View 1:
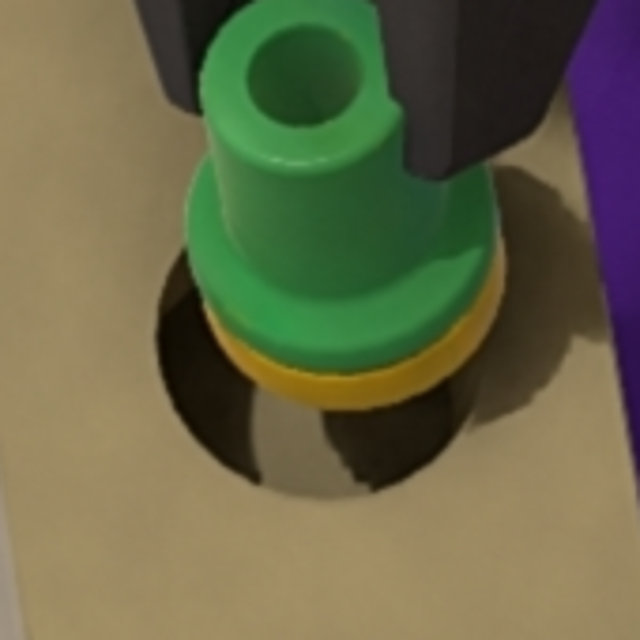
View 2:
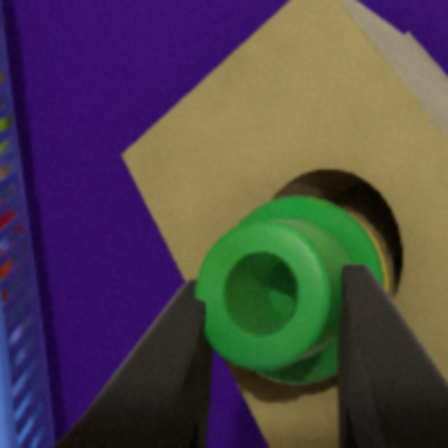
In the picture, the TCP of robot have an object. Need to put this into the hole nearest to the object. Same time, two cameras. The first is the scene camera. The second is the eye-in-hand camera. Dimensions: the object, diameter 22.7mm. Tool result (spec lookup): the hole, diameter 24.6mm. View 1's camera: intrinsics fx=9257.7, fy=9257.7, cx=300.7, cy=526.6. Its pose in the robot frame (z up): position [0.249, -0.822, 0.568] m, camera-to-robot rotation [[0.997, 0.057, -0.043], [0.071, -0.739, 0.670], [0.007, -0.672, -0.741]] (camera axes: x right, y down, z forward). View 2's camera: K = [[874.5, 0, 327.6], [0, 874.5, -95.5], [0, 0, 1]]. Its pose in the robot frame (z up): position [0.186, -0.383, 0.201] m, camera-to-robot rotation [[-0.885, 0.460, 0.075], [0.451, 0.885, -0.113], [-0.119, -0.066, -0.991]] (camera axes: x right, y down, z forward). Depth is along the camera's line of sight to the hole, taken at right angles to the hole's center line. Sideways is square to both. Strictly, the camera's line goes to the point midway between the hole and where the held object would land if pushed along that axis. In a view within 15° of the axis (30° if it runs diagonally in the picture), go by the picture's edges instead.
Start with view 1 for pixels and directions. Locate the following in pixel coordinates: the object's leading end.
(354, 276)
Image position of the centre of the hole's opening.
(321, 339)
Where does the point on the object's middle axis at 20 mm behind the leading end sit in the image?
(323, 149)
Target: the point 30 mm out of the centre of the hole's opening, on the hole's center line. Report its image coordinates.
(369, 214)
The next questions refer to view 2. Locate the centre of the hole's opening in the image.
(324, 255)
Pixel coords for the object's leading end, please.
(309, 284)
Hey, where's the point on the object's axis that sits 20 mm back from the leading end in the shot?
(281, 289)
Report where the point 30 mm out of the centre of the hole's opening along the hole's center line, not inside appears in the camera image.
(218, 244)
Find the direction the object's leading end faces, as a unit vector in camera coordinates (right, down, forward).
[0.15, 0.36, 0.92]
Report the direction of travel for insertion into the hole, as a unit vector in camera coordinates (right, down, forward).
[0.42, 0.37, 0.83]
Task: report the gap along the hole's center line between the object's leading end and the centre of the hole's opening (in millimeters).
4.6
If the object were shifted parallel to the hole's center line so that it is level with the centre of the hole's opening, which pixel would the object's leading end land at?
(323, 284)
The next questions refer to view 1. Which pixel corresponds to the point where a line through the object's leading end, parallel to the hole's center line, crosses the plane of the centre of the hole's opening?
(347, 295)
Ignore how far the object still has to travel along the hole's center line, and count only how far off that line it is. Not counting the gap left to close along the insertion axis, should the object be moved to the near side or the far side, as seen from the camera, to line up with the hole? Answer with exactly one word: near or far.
near
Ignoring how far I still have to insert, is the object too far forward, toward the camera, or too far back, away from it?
It's too far back.
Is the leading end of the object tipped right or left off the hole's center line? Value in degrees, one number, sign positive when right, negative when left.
16
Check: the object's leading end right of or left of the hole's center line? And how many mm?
0.6 mm right
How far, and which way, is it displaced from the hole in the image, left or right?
0.6 mm right
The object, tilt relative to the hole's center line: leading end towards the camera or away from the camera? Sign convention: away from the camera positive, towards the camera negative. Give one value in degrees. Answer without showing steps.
-5
